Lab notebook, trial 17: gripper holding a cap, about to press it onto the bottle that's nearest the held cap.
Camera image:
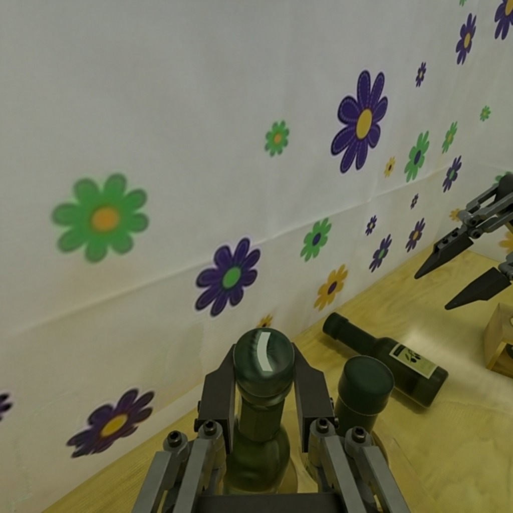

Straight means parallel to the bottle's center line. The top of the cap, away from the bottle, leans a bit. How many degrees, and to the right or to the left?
5° to the left
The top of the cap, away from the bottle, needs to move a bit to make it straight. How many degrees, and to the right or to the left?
5° to the right
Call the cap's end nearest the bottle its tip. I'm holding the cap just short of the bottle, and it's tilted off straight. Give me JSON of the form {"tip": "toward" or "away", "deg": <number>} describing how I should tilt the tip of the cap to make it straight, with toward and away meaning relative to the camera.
{"tip": "toward", "deg": 13}
